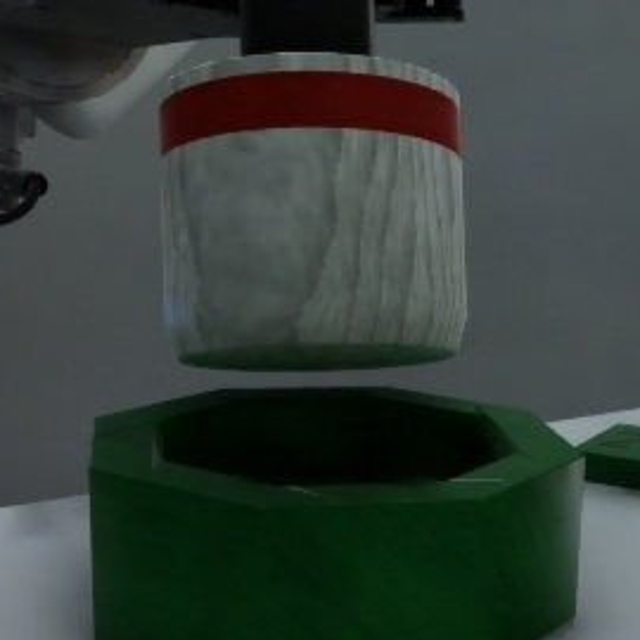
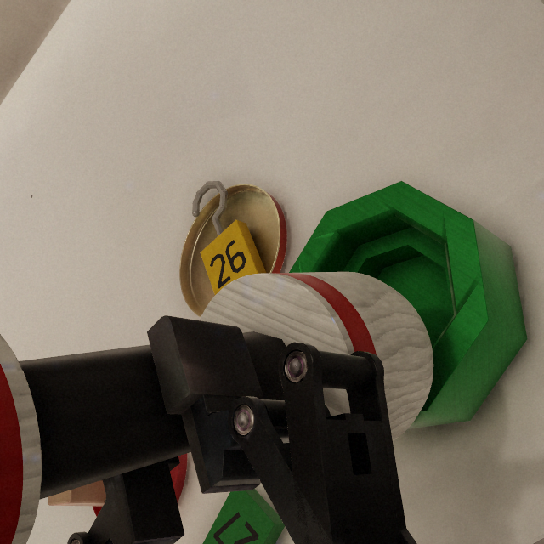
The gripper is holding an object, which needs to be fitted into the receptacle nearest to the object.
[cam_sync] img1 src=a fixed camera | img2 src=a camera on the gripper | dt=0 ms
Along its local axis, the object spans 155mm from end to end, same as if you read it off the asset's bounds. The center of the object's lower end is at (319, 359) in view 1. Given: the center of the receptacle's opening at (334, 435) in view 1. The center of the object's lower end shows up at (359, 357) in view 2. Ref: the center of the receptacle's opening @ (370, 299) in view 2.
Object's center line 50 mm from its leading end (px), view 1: (309, 77)
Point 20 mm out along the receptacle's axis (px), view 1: (336, 314)
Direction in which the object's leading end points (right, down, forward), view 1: [0.04, 1.00, -0.02]
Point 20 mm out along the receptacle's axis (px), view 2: (333, 283)
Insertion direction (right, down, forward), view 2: [0.67, 0.26, 0.70]
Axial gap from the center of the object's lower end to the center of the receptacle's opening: 8.7 mm
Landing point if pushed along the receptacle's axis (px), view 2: (375, 362)
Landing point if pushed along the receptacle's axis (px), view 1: (319, 407)

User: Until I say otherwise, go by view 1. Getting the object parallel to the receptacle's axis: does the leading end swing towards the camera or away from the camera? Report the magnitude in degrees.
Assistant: Away, 16 deg

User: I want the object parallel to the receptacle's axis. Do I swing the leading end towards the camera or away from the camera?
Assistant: Away

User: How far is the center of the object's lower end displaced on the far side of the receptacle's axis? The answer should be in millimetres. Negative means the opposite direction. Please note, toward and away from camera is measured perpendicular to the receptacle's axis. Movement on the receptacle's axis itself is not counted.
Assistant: 20.8

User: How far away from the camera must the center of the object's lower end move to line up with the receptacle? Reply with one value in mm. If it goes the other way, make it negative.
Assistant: -20.8

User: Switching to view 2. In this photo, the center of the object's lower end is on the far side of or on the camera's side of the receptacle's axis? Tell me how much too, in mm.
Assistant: Camera's side, 10.0 mm

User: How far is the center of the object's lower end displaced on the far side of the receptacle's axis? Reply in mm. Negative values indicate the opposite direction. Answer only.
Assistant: -10.0
